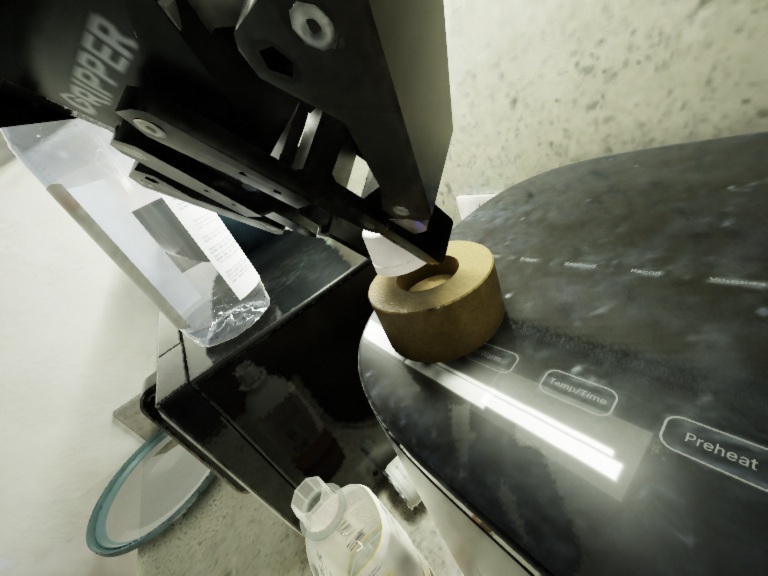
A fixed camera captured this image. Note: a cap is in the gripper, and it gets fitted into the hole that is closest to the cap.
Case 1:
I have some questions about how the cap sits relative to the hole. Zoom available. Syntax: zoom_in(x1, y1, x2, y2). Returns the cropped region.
zoom_in(350, 180, 520, 350)
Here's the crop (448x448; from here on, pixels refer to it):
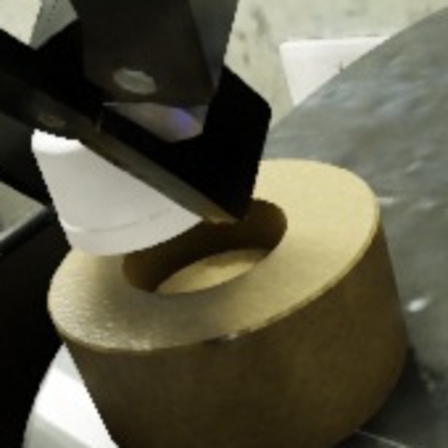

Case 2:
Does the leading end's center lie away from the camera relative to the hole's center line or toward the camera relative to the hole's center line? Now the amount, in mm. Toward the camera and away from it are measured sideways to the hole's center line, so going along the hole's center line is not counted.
away, 1.1 mm
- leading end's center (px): (144, 210)
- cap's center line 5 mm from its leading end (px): (135, 186)
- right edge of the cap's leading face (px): (222, 181)
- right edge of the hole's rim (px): (284, 211)
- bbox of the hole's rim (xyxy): [122, 197, 287, 293]
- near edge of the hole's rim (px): (219, 283)
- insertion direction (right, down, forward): [0.37, 0.80, 0.47]
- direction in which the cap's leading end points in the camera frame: [0.35, 0.82, 0.46]
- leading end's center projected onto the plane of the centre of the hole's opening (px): (161, 254)
